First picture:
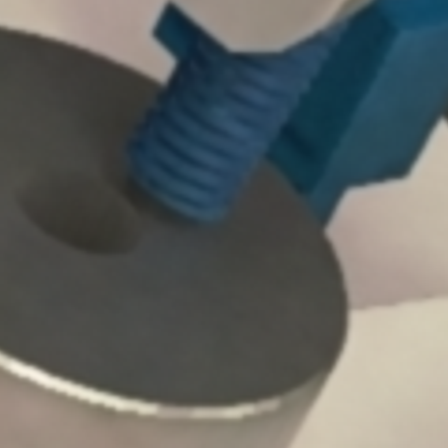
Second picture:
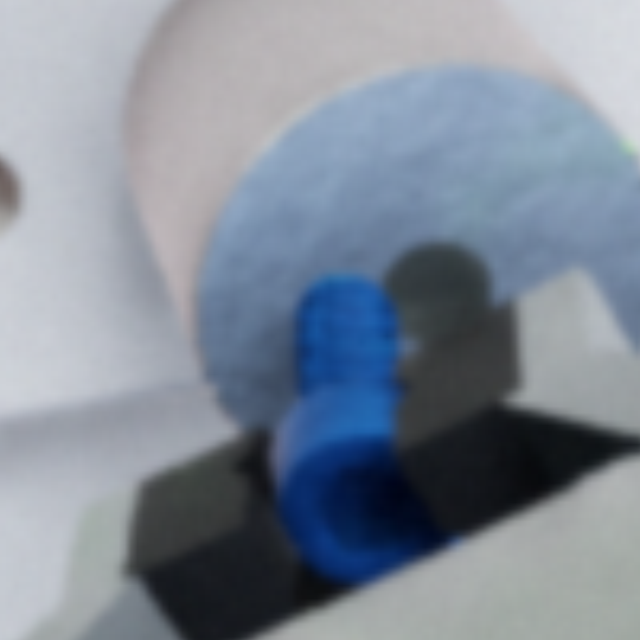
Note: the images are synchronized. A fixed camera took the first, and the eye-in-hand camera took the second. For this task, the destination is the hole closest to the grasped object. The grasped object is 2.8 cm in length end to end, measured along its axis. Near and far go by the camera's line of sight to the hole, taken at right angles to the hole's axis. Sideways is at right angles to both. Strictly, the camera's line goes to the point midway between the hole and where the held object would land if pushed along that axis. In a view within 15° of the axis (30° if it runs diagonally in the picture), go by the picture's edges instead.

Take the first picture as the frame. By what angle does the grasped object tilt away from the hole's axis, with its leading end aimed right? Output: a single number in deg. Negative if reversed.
-4
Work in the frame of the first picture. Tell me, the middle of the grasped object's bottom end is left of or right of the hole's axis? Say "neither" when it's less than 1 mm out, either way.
right
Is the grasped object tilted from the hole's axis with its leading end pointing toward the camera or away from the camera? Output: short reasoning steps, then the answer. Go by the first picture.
Leading end at (171, 184)
10 mm back along its center line: (247, 64)
If it were straight, that would be at (233, 68)
The difference has a component of 12.5 px away from the camera
At about 7.81 px/mm, that's 12.5 / 7.81 = 1.6 mm
Its rear end leans asin(1.6 / 10) = 9° that way, so its leading end points toward the camera
=> toward
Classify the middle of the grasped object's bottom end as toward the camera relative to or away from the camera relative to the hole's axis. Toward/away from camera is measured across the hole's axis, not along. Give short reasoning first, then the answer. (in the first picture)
The first picture: leading end at (171, 184), hole at (79, 210)
The second picture: leading end at (345, 318), hole at (436, 293)
Let g be the gap along the axis, d the offset away from the first picture's camera, and s the offset to the right in the first picture
s ≈ 4.5 mm
In the first picture it looks 4.2 mm out along the axis: 0.85 g + 0.53 d = 4.2
In the second picture it looks -7.0 mm across the axis (right is positive): -0.97 d - 0.23 s = -7.0
Solving: g = 1.1 mm, d = 6.1 mm
=> away
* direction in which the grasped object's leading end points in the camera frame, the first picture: [-0.53, 0.79, 0.31]
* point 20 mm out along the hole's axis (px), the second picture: (508, 406)
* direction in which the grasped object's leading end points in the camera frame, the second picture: [-0.17, -0.32, 0.93]
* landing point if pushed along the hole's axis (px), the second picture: (342, 312)
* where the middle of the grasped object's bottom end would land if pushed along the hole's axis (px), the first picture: (164, 197)
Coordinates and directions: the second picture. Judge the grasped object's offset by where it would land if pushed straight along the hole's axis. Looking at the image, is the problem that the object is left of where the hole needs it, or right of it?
It's left of it.
